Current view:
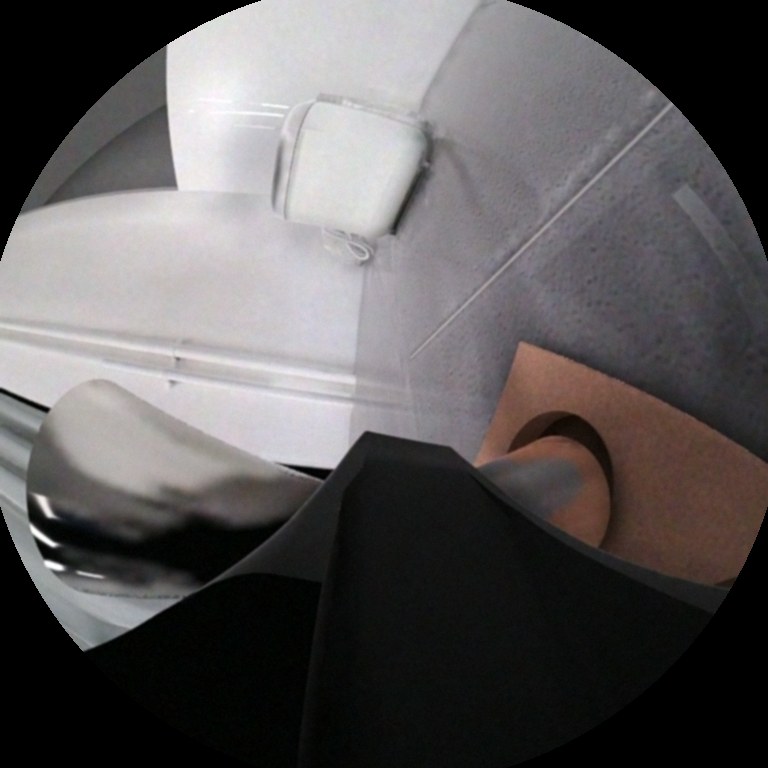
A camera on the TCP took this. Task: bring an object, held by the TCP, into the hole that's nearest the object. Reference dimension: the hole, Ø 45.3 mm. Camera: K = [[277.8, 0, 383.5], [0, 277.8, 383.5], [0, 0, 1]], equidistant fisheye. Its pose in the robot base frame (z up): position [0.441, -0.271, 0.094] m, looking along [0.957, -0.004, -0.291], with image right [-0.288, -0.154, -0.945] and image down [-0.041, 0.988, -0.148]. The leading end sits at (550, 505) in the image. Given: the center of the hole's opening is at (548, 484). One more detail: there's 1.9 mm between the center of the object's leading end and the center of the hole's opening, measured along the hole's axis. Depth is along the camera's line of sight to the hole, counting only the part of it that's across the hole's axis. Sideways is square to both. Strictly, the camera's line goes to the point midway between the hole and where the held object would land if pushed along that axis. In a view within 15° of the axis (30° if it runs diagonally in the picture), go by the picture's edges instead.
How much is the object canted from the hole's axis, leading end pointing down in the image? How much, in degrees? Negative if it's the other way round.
-1
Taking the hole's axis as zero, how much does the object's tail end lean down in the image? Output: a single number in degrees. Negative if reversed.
1
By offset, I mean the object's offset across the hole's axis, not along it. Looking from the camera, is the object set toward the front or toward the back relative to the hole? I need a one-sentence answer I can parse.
It is set toward the front.
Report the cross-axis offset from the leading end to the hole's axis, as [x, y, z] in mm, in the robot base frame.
[4.1, -5.2, 0.0]
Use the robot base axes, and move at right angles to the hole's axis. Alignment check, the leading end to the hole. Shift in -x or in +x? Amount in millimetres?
+x, 4.1 mm
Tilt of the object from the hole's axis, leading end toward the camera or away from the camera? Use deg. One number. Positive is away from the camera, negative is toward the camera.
-1
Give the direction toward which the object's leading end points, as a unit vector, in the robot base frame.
[-0.01, -0.03, -1.00]
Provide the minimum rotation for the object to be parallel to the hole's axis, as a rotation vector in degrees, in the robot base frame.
[2, -1, 0]
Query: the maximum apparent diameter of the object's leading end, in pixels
136 px
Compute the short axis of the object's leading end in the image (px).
105 px
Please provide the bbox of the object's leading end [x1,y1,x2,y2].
[505, 436, 610, 572]
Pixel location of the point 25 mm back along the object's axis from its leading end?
(486, 518)
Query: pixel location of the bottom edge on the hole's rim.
(552, 556)
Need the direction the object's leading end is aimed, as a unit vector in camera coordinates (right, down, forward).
[0.95, 0.12, 0.28]
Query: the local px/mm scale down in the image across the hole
3.2
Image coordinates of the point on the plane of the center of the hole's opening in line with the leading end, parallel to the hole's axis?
(553, 504)
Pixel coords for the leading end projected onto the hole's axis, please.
(545, 485)
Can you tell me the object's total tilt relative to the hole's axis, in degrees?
2°
